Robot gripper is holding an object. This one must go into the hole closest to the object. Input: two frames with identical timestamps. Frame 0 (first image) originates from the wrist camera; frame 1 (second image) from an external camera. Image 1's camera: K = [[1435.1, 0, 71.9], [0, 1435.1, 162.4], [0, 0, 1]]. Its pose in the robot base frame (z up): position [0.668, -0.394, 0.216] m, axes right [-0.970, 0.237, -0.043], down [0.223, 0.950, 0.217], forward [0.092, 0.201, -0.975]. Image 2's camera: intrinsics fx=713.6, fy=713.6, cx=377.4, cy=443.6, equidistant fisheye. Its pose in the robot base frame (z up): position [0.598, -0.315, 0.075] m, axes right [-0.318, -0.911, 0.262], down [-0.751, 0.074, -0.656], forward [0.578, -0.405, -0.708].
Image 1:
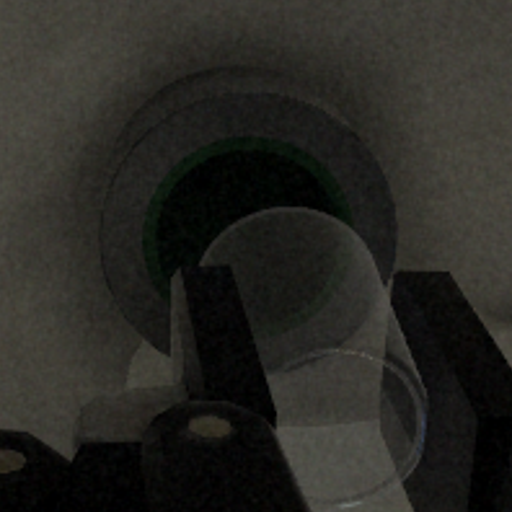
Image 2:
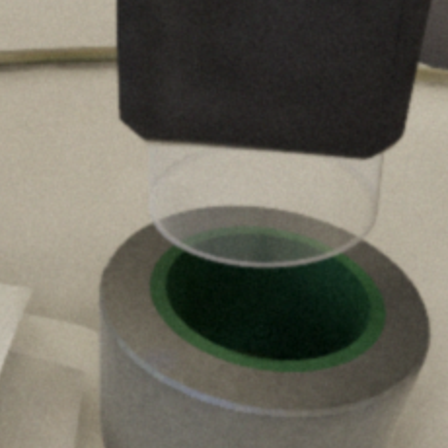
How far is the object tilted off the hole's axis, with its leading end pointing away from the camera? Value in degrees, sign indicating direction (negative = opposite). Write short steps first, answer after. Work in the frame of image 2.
If it were straight, the object would be seen about 61° from end-on
It's seen about 58° from end-on
Its back end leans 61 - 58 = 3° nearer to the camera, so its leading end points further from the camera
Answer: 3

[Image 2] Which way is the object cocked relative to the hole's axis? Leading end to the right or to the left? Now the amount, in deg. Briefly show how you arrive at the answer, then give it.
Leading end at (263, 198)
10 mm back along its center line: (268, 113)
If it were straight, that would be at (281, 112)
The difference has a component of 12.4 px to the left
At about 10.24 px/mm, that's 12.4 / 10.24 = 1.2 mm
Its back end leans asin(1.2 / 10) = 7° that way, so its leading end points to the right
Answer: right, 7°

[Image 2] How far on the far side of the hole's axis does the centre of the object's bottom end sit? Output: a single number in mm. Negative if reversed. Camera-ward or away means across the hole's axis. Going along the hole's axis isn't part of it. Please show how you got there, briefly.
Image 2: leading end at (263, 198), hole at (269, 290)
Image 1: leading end at (284, 293), hole at (247, 239)
Let g be the gap along the axis, d the offset away from image 2's camera, and s the offset to the right in image 2
s ≈ -2.8 mm
In image 2 it looks 9.4 mm out along the axis: 0.81 g + 0.58 d + 0.01 s = 9.4
In image 1 it looks 2.7 mm across the axis (right is positive): -0.93 d + 0.36 s = 2.7
Solving: g = 14.5 mm, d = -4.0 mm
Answer: -4.0
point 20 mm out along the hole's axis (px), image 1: (260, 282)
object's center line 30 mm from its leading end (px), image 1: (327, 410)
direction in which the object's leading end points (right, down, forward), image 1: [-0.02, -0.34, 0.94]
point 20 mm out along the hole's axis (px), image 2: (303, 142)
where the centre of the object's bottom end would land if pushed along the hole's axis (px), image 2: (243, 305)
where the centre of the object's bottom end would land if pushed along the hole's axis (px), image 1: (274, 261)
